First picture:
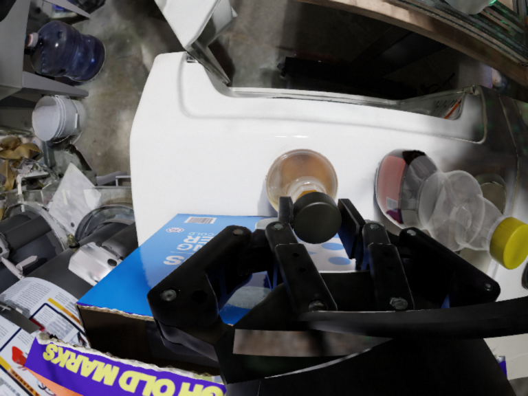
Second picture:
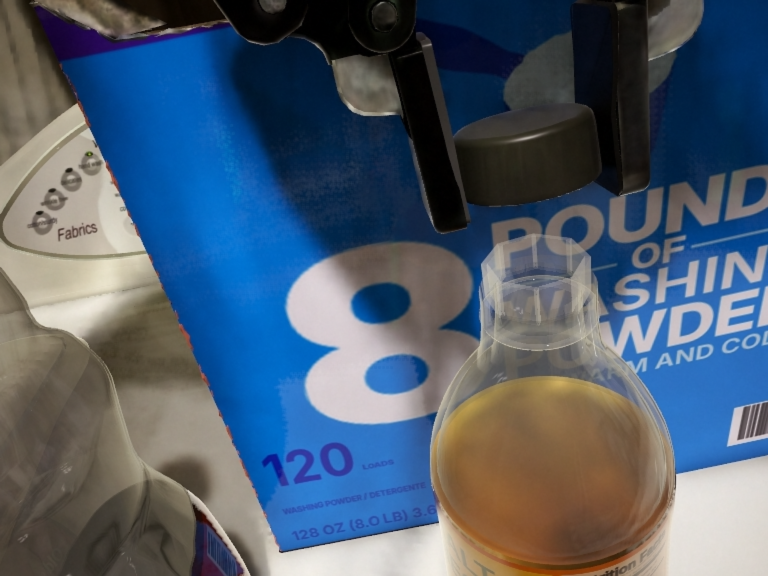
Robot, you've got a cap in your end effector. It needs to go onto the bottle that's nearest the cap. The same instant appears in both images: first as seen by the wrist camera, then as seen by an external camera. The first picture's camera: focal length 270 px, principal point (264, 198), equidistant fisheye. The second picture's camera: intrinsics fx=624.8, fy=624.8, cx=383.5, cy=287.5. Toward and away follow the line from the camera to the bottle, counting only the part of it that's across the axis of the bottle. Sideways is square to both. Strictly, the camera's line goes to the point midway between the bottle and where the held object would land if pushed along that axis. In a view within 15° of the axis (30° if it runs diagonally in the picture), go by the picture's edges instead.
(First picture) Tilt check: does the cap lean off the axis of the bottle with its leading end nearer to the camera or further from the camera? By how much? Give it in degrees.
Nearer, 11 degrees
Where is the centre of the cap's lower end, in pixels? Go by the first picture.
(314, 213)
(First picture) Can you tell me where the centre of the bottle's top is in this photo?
(310, 204)
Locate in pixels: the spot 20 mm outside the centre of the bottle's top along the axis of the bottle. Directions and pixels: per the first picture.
(314, 213)
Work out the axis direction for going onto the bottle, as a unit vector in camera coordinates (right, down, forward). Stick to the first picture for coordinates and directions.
[0.06, -0.24, 0.97]
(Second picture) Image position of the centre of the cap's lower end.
(528, 182)
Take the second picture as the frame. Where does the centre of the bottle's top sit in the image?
(534, 259)
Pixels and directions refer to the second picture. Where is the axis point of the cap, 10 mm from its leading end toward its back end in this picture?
(521, 136)
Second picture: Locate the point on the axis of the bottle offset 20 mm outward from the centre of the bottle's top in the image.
(530, 181)
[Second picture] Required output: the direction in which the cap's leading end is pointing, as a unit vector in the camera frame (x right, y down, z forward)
[0.24, 0.89, 0.39]
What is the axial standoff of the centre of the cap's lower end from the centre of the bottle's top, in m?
0.020 m
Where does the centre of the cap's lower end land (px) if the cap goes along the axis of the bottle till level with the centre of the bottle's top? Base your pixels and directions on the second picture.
(533, 259)
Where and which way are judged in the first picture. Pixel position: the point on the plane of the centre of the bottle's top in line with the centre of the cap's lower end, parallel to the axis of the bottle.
(310, 205)
